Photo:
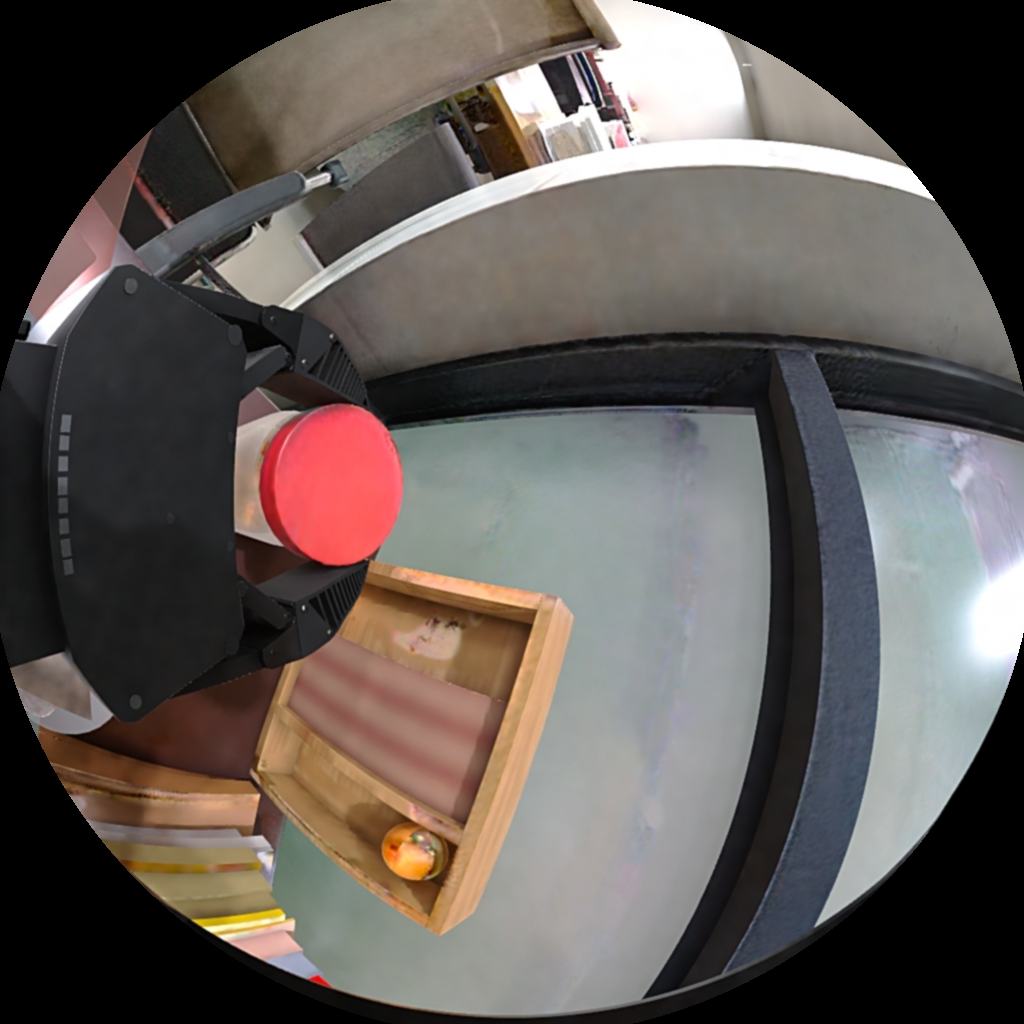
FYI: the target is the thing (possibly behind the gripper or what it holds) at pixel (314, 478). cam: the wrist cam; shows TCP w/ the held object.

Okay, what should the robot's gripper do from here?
Shift the held object 3 mm toward the top of the picture and 4 mm nearer to the camera. Then guide it straight on.

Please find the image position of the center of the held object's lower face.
(328, 484)

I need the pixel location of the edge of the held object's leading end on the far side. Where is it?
(384, 483)

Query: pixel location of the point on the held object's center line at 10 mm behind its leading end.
(340, 484)

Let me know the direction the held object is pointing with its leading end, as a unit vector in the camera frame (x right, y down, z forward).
[-0.88, -0.06, 0.47]

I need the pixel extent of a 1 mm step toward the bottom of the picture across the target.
2.1

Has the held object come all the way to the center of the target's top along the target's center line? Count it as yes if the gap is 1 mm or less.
no

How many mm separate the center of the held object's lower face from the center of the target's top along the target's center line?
7 mm

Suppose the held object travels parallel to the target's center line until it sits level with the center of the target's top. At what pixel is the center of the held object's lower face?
(320, 484)

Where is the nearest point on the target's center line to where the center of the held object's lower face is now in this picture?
(321, 477)
